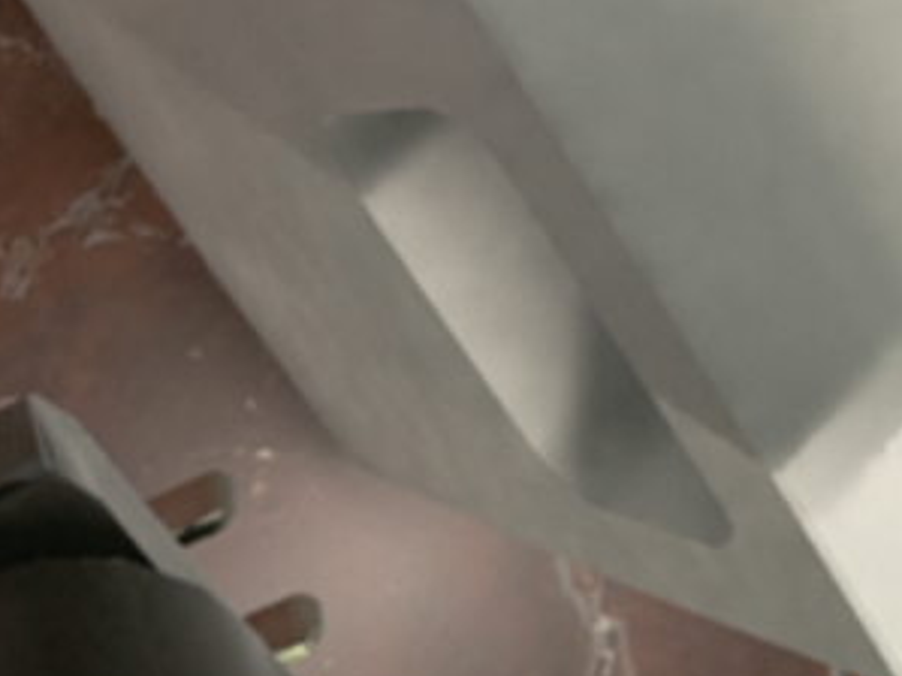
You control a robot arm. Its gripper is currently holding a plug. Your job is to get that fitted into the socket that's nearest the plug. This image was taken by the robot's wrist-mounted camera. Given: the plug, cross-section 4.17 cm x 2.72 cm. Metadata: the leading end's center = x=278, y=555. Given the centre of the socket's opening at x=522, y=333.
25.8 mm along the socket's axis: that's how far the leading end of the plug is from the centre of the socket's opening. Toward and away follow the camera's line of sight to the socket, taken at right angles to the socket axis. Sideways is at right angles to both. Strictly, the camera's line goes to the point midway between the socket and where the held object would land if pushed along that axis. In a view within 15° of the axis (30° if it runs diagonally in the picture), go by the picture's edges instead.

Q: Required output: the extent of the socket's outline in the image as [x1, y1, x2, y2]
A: [304, 103, 759, 562]

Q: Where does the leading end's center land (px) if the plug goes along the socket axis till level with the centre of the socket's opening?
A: x=536, y=331

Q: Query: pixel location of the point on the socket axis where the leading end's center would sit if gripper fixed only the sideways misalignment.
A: x=269, y=551

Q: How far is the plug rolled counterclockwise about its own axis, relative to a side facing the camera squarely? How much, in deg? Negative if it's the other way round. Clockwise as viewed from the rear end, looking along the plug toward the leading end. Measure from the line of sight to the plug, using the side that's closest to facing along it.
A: -33

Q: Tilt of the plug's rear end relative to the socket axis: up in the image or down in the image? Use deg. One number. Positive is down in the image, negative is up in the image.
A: -15

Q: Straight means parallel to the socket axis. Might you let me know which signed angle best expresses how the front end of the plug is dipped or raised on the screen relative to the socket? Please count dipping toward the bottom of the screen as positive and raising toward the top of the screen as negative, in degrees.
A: +15°

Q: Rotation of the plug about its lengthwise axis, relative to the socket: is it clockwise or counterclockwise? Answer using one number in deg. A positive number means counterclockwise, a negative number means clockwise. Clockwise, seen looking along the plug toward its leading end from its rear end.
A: -8

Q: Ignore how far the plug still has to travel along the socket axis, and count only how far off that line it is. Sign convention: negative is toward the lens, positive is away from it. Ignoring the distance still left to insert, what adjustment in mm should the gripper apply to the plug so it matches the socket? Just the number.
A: 2.6

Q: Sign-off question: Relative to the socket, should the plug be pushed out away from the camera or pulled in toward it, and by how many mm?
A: Out away from the camera, 2.6 mm

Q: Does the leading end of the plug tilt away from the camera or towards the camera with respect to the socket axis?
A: towards

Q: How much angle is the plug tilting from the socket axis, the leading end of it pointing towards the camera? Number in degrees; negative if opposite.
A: 22

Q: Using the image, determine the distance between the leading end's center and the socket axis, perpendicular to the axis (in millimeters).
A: 2.7
